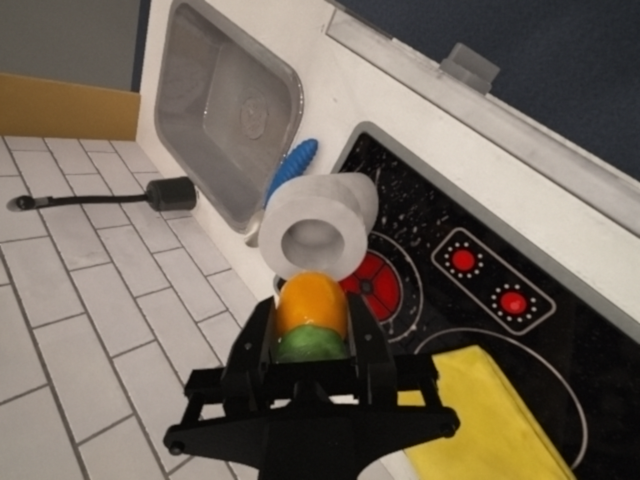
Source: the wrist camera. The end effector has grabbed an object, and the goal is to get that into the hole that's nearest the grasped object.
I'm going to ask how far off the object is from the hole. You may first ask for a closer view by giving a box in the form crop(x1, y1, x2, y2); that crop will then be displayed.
crop(230, 160, 440, 370)
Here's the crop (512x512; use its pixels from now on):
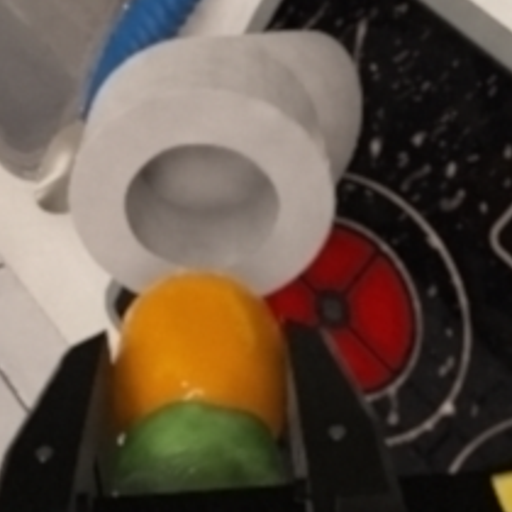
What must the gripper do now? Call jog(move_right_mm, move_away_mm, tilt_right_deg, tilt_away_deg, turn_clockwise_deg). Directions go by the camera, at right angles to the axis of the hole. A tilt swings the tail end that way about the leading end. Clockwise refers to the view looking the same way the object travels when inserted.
jog(-0.7, -10.1, -1, -8, 0)
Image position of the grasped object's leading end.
(201, 309)
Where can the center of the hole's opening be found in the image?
(201, 209)
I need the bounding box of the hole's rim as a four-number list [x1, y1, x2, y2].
[124, 143, 279, 269]
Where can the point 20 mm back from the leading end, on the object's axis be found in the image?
(200, 380)
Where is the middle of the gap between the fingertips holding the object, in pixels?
(199, 367)
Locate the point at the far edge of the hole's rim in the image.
(199, 269)
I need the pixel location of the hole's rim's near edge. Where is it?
(203, 141)
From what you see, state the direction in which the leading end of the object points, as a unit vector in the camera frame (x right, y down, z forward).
[-0.01, -0.67, 0.74]
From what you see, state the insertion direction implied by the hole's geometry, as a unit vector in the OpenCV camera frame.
[0.00, -0.56, 0.83]
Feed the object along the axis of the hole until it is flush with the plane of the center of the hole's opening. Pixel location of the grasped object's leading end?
(203, 240)
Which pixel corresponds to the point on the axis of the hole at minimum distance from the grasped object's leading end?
(199, 277)
